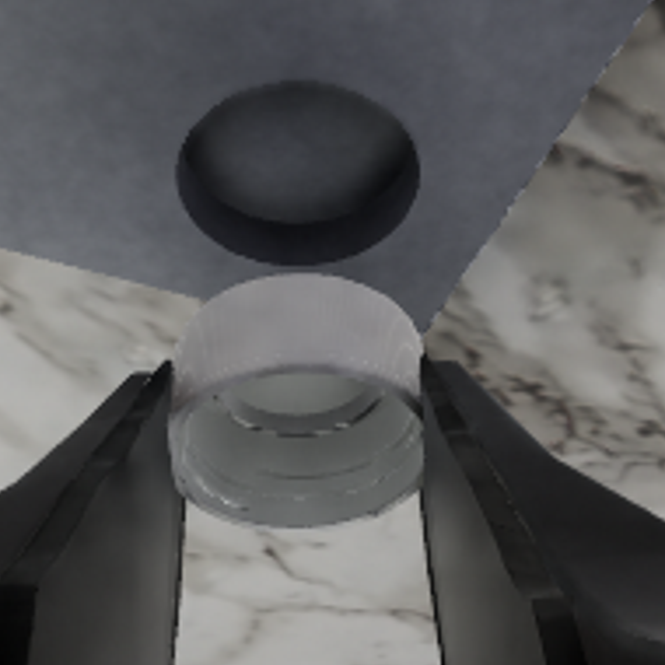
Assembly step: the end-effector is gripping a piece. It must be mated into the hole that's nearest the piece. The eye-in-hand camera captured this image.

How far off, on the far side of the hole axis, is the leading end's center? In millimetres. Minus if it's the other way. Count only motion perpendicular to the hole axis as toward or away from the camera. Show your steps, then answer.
Leading end at [298, 355], hole at [298, 180]
Gap along the axis ≈ 24.5 mm
Pushed straight in, it lands at [296, 218]
Its miss has a component of 38.0 px farther from the camera
Scale that way ≈ 5.61 px/mm
Offset = 38.0 / 5.61 = 6.8 mm
So: 6.8
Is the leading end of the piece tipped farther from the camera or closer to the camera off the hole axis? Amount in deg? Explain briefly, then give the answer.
If it were straight, the piece would be seen about 49° from end-on
It's seen about 49° from end-on
Its rear end leans 49 - 49 = 0°
So: 0°
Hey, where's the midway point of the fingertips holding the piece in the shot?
[297, 351]
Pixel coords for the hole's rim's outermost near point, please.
[297, 81]
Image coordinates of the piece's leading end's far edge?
[299, 432]
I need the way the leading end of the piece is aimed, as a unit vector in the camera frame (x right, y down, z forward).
[-0.05, -0.68, 0.73]
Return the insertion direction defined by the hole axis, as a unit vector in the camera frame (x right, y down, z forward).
[-0.04, -0.69, 0.72]
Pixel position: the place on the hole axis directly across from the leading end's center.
[300, 317]
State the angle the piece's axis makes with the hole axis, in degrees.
1
